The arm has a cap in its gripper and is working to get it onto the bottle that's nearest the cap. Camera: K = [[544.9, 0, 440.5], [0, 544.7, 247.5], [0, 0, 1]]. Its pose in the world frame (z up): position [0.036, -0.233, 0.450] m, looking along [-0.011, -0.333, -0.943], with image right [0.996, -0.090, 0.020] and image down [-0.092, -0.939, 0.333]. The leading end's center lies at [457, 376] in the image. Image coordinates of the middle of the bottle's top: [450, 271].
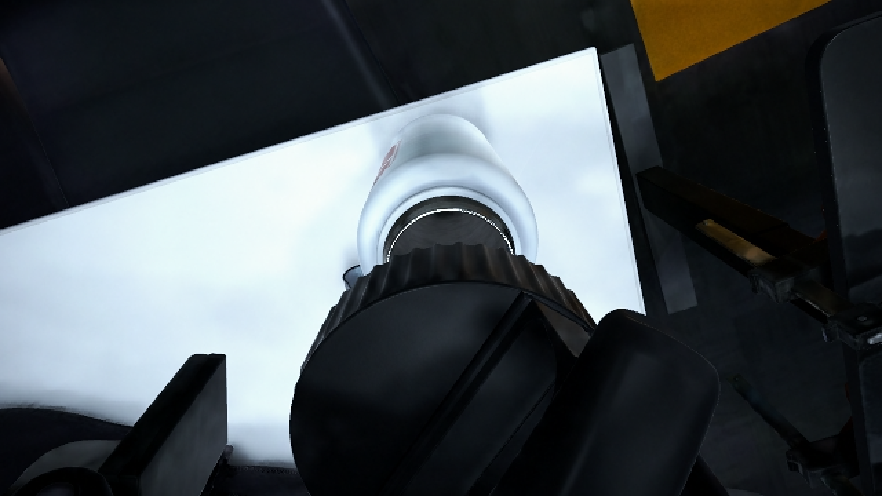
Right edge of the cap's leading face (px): [600, 364]
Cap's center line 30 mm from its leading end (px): [463, 465]
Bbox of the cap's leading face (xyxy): [314, 241, 600, 490]
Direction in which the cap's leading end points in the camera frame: [-0.01, -0.33, 0.94]
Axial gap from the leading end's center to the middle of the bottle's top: 107.2 mm
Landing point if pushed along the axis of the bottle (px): [445, 236]
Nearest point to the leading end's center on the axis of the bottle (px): [465, 432]
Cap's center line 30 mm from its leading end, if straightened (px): [465, 465]

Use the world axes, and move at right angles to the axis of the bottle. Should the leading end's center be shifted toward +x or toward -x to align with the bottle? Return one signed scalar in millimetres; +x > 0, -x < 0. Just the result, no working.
0.8

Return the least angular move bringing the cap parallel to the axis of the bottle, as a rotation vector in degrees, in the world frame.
[0, 0, 0]

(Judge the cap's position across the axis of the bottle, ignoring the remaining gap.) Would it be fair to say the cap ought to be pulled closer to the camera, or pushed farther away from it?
pushed

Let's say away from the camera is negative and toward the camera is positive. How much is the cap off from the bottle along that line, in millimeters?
+16.3 mm

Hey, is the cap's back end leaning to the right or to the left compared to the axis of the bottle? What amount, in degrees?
0 degrees

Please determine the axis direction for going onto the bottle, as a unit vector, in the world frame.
[0.00, 0.00, -1.00]
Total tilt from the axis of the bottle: 0 degrees
